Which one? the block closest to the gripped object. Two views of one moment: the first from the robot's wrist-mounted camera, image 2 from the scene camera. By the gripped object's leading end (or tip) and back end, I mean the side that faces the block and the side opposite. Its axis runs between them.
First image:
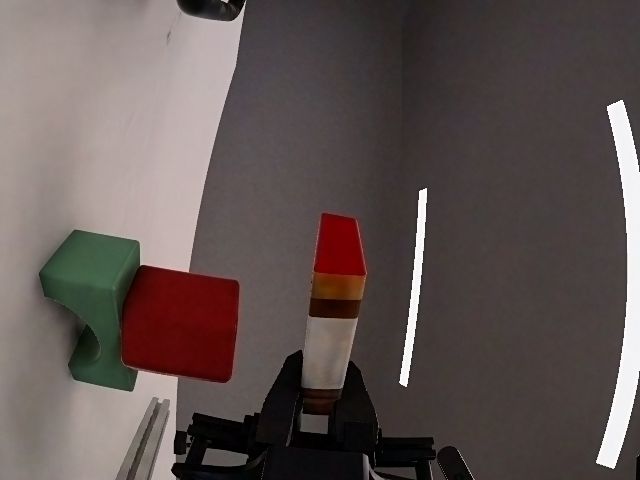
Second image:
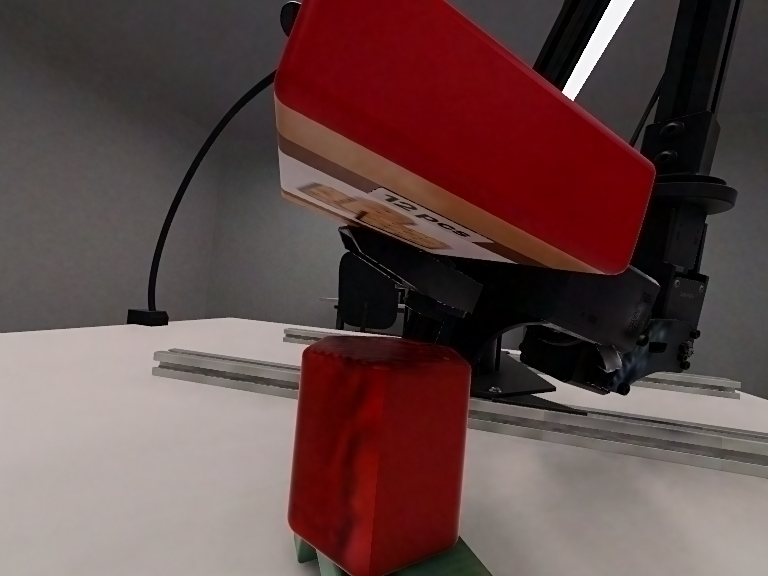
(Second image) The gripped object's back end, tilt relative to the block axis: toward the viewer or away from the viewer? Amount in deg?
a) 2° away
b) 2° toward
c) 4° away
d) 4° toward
d
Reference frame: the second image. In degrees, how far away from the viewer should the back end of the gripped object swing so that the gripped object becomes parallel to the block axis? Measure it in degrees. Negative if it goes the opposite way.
4
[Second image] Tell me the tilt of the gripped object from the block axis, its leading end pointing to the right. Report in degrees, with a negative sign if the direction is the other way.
-16
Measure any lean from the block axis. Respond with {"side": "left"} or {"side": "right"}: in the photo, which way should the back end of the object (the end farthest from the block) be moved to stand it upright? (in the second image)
{"side": "left"}
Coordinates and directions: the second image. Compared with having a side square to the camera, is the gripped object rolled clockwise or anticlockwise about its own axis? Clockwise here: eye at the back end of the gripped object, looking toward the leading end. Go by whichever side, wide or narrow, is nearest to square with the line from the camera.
anticlockwise
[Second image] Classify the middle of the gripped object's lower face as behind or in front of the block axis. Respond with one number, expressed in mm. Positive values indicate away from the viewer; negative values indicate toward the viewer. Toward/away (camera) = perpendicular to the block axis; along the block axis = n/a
-10.1
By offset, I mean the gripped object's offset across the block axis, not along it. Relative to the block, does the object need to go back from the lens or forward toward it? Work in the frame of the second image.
Back from the lens, 10.1 mm.
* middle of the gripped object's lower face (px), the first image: (308, 315)
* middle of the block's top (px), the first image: (233, 332)
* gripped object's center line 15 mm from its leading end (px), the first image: (343, 319)
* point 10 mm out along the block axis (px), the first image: (257, 335)
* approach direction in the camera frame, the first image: [-0.95, -0.16, -0.28]
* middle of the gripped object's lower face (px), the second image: (385, 223)
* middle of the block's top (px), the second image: (386, 346)
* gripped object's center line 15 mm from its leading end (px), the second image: (408, 161)
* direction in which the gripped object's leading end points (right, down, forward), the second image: [-0.35, 0.93, 0.05]
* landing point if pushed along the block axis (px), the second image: (374, 353)
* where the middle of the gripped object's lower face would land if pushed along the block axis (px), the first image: (236, 306)
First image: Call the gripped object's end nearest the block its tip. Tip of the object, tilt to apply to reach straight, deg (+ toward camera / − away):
16°
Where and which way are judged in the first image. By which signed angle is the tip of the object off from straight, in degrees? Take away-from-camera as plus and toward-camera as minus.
+16°
